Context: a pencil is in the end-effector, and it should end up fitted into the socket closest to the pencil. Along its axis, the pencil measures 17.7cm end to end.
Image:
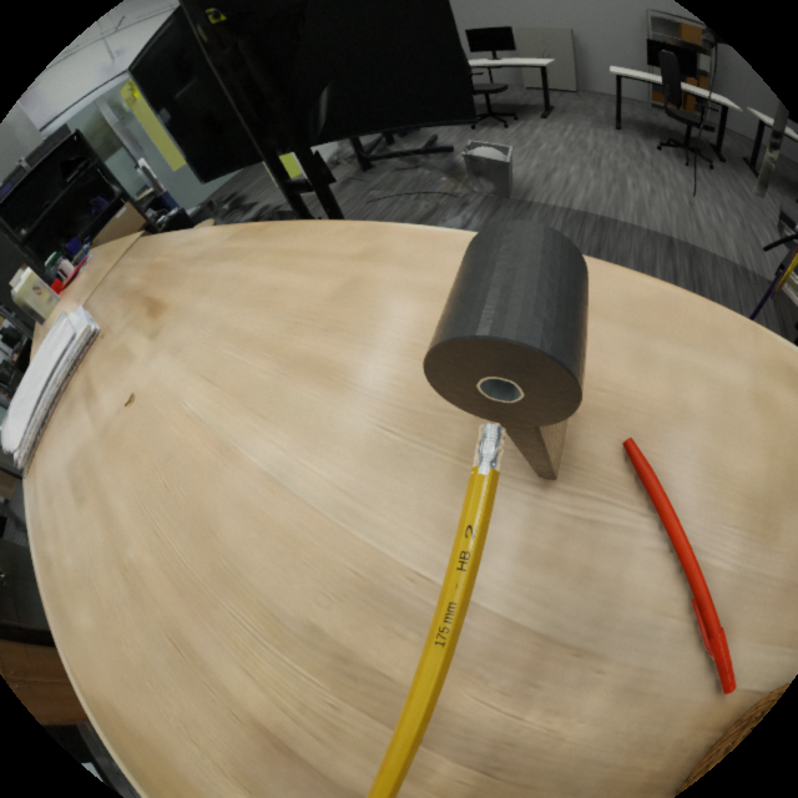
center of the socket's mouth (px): (500, 390)
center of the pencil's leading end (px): (492, 428)
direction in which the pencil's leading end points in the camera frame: [0.26, -0.89, 0.38]
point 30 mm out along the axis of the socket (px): (470, 495)
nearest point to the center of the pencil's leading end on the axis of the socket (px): (492, 420)
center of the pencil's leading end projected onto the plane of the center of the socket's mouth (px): (500, 400)
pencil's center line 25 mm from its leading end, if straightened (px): (466, 514)
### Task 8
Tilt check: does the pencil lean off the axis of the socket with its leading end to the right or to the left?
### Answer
left
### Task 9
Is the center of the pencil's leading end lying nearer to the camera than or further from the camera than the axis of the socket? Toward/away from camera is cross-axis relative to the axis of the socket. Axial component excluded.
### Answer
further
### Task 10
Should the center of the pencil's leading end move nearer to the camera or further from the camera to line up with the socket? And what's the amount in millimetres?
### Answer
5.8 mm nearer
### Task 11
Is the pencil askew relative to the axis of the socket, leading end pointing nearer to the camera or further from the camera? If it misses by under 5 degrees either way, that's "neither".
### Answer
neither
